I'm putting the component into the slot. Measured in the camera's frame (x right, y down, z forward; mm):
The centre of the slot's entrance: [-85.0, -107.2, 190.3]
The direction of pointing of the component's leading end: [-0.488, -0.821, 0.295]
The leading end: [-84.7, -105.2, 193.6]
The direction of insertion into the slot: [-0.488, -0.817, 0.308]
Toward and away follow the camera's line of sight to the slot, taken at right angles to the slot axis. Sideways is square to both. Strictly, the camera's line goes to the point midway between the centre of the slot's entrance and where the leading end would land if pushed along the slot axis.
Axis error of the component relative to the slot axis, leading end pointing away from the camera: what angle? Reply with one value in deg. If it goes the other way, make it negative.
-0.8

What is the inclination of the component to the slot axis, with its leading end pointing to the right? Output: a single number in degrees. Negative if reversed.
0.0

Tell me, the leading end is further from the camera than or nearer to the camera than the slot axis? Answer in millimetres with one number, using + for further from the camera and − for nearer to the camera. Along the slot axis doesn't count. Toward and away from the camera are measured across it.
3.7
